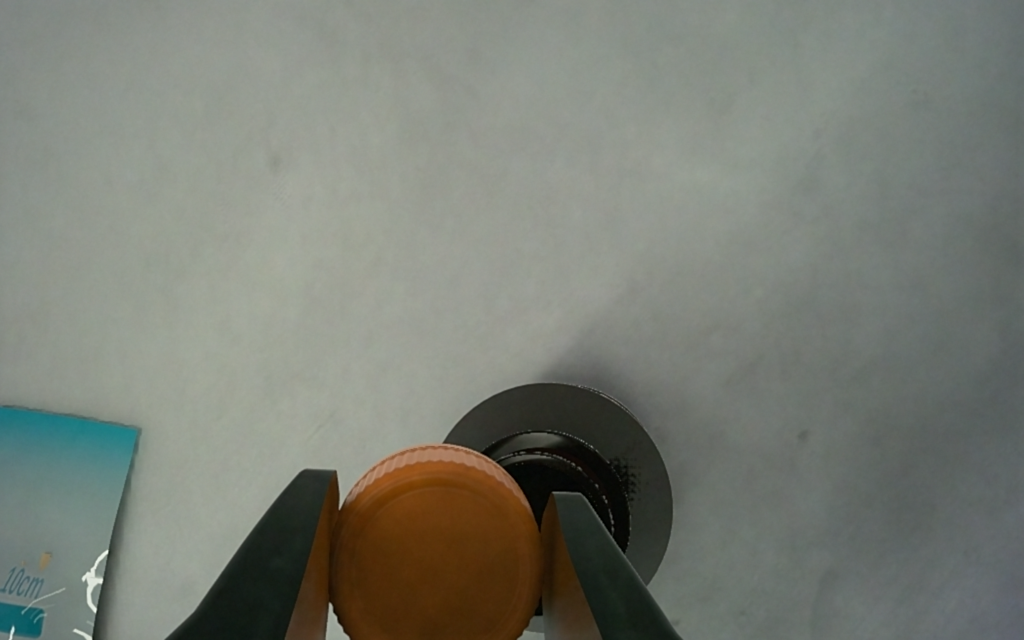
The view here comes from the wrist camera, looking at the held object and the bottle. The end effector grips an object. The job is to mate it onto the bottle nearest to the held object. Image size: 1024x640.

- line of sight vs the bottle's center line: 9 deg
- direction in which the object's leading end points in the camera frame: [-0.08, 0.01, 1.00]
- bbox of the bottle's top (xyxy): [451, 453, 612, 616]
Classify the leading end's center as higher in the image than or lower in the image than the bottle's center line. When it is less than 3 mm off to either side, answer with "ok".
ok
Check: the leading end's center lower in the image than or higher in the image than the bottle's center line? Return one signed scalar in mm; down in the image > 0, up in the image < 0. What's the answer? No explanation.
0.9
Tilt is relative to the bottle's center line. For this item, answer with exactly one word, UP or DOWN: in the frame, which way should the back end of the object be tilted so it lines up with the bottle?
UP
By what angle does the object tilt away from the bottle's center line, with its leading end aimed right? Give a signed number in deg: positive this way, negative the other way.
-11
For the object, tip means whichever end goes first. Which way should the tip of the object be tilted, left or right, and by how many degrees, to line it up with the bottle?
Right, 11 degrees
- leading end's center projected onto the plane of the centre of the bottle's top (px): (441, 539)
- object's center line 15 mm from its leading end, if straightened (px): (414, 562)
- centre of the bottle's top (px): (531, 534)
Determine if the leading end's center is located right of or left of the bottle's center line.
left
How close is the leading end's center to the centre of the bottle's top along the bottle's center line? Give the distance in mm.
Unclear from nearly end-on: probably 0 to 15 mm. A side view would help.
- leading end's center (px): (435, 544)
